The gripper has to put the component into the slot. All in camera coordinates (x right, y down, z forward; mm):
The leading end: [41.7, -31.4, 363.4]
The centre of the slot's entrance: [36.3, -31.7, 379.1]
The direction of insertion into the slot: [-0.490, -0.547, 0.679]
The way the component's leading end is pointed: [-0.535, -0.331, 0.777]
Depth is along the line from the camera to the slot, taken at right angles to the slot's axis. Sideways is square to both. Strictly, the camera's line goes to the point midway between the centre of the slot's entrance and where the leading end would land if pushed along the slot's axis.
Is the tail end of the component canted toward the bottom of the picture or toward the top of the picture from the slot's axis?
up
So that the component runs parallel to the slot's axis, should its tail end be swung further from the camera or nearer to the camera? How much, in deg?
further, 7 deg
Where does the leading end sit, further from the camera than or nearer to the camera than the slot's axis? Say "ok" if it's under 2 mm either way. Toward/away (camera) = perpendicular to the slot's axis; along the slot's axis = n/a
nearer
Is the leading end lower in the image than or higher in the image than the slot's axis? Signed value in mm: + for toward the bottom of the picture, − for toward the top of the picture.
-5.4
